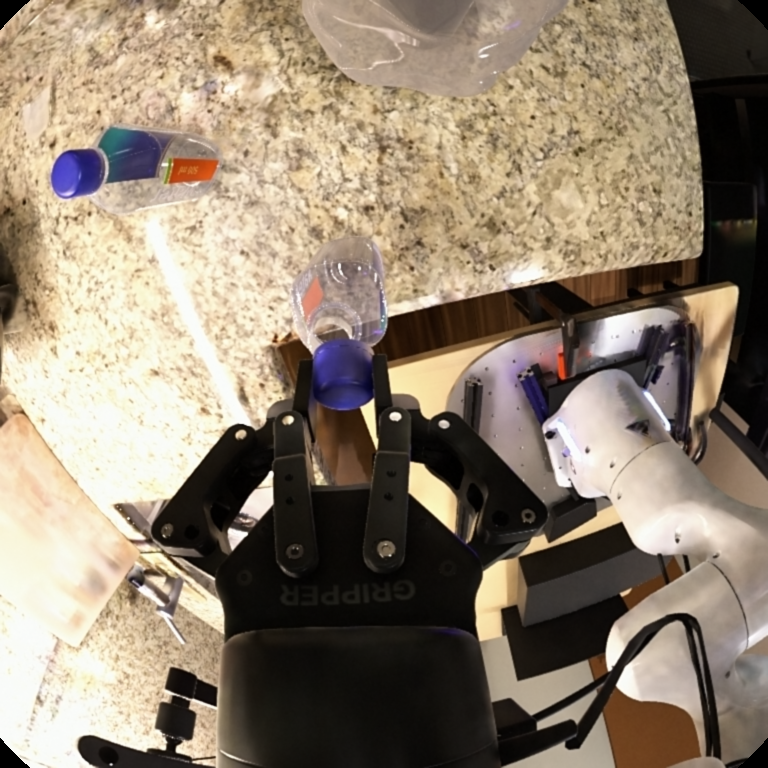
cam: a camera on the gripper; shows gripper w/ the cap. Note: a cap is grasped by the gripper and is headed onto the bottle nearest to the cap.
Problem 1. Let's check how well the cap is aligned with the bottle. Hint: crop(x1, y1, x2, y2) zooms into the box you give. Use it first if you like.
crop(290, 300, 420, 430)
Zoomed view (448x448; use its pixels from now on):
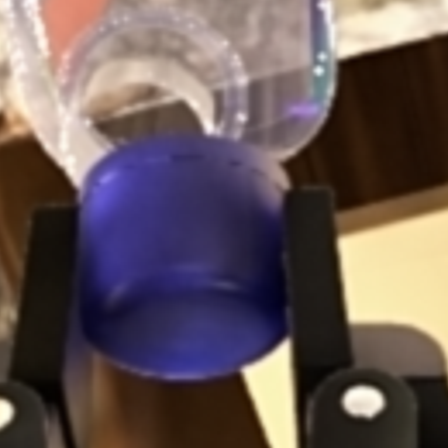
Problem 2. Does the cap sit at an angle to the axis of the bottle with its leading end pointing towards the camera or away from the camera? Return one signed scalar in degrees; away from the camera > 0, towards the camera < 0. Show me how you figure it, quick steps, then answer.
Leading end at [184, 195]
20 mm back along its center line: [187, 316]
If it were straight, that would be at [173, 266]
The difference has a component of 56.8 px away from the camera
At about 6.32 px/mm, that's 56.8 / 6.32 = 9.0 mm
Its tail end leans asin(9.0 / 20) = 27° that way, so its leading end points towards the camera
Final answer: -27
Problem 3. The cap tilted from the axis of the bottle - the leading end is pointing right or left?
left
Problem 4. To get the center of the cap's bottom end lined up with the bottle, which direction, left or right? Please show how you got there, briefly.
Leading end at [184, 195], bottle at [139, 146]
Gap along the axis ≈ 15.6 mm
Pushed straight on, it lands at [192, 149]
Its miss has a component of 52.3 px right
Scale that way ≈ 6.39 px/mm
Offset = 52.3 / 6.39 = 8.2 mm
Final answer: left
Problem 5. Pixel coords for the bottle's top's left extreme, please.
[59, 130]
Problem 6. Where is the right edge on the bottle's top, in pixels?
[218, 162]
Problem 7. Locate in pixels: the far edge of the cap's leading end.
[163, 250]
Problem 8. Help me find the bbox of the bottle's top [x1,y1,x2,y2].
[60, 72, 219, 216]
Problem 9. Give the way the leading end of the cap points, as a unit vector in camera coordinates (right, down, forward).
[-0.08, -0.87, 0.49]
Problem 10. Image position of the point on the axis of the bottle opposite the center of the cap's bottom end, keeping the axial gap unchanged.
[127, 192]
